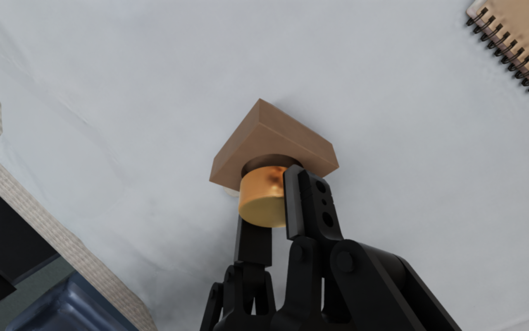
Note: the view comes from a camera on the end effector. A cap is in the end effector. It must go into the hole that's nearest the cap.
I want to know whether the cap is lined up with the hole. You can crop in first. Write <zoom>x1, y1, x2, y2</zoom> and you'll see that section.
<zoom>210, 130, 320, 240</zoom>
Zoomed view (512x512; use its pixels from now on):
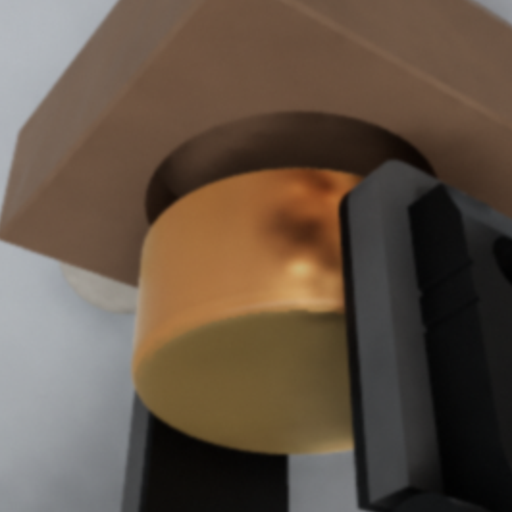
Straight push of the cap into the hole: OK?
Yes. It's lined up and straight, so slide it straight in.
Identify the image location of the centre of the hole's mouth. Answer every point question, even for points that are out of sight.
(292, 211)
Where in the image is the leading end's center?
(294, 264)
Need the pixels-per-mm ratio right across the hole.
7.1
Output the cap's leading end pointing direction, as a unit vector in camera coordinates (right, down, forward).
[0.02, -0.76, 0.65]
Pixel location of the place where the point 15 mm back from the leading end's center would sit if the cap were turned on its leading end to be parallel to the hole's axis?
(298, 366)
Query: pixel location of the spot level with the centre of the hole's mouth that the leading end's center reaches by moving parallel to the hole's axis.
(292, 210)
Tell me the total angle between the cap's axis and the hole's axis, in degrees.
1°
